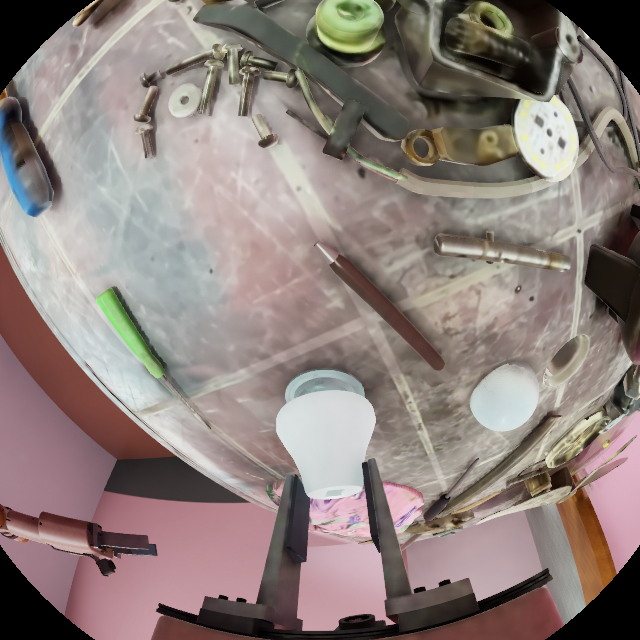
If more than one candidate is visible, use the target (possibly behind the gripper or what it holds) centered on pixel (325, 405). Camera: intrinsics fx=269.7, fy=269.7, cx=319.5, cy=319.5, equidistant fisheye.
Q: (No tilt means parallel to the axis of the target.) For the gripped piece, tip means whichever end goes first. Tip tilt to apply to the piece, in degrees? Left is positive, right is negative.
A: -6°
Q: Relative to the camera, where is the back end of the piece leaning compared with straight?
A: Away from the camera
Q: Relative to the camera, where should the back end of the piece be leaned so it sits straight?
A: Toward the camera
